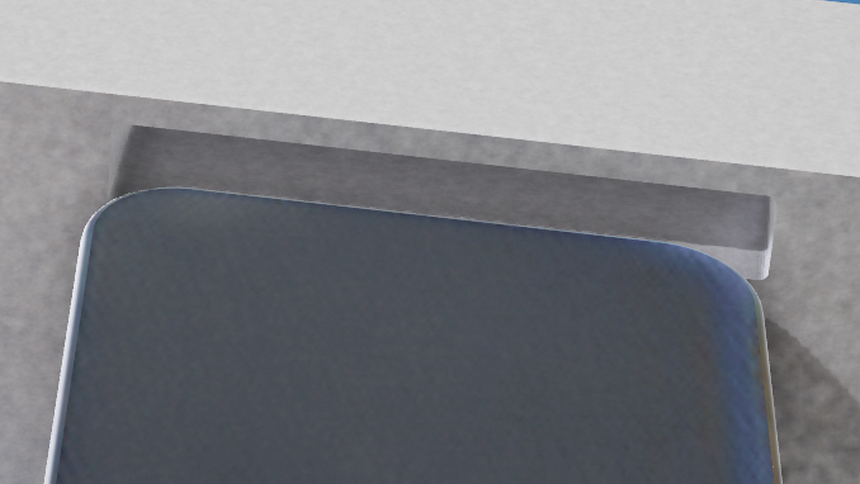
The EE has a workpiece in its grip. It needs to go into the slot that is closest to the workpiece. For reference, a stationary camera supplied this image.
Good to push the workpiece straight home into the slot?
Not yet. Tilt the workpiece's rear end 5° left, pivoting on its leading end. Roll it 3° counterclockwise, as seen from its rear end. Shift the workpiece 1.3 mm right and 1.6 mm closer to the camera. Then slide it straight in.
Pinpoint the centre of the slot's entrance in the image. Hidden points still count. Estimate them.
(440, 202)
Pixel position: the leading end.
(420, 248)
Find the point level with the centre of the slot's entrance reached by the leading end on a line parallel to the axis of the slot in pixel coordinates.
(426, 212)
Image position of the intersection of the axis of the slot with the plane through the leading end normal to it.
(434, 238)
